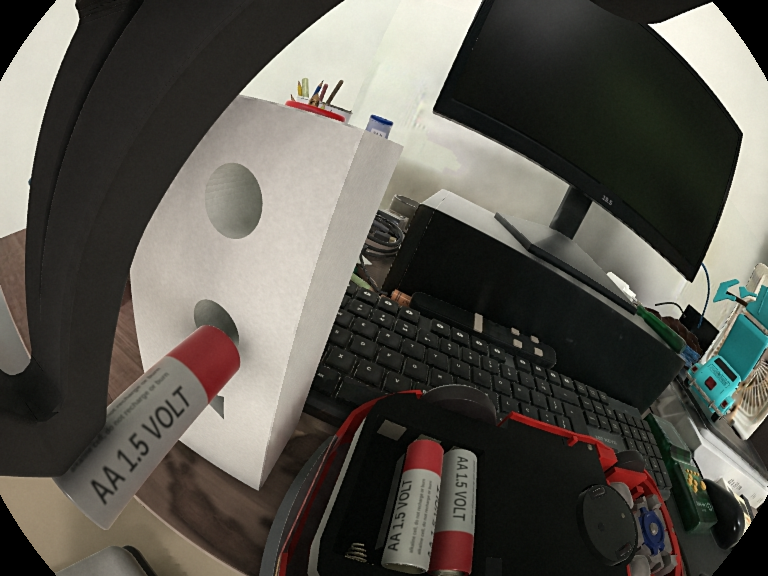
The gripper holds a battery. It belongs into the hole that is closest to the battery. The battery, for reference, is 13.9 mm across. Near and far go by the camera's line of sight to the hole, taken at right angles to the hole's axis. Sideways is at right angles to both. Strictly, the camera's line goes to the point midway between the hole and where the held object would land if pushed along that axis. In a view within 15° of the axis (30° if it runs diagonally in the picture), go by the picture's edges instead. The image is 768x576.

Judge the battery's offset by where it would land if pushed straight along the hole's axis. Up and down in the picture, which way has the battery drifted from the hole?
Down
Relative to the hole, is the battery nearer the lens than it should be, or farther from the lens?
Nearer
